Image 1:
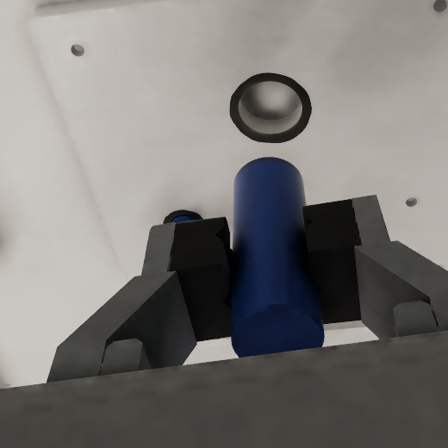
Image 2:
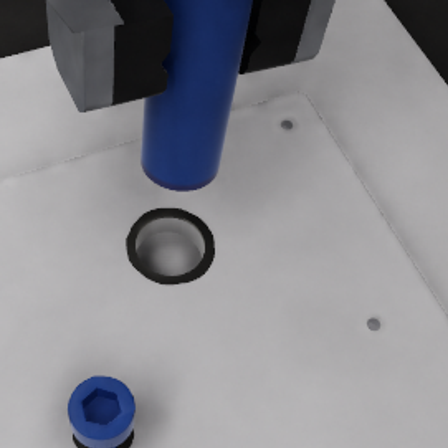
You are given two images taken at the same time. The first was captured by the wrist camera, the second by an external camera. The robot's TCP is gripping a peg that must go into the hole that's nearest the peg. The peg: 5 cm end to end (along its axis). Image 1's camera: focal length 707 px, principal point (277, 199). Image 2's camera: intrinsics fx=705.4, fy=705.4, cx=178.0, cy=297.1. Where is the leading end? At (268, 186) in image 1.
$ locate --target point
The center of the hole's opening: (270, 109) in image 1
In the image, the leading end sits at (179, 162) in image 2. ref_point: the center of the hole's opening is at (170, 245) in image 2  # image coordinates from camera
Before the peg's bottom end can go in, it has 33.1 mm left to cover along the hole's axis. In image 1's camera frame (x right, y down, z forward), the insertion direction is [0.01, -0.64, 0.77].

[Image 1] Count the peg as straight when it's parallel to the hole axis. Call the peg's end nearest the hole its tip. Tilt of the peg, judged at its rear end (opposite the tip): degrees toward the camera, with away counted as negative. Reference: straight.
5.9°
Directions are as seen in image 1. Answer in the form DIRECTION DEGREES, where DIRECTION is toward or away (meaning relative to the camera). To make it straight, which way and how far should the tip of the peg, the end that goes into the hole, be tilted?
toward 5.9
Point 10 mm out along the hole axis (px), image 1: (269, 130)
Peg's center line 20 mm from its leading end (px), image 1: (271, 238)
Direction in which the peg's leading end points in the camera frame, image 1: [-0.04, -0.56, 0.83]
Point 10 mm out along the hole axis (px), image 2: (172, 223)
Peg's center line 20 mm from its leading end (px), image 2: (190, 86)
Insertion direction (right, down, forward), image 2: [-0.07, 0.44, 0.90]
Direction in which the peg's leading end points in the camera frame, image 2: [-0.09, 0.53, 0.84]
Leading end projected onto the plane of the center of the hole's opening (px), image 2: (170, 244)
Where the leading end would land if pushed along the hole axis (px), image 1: (270, 108)
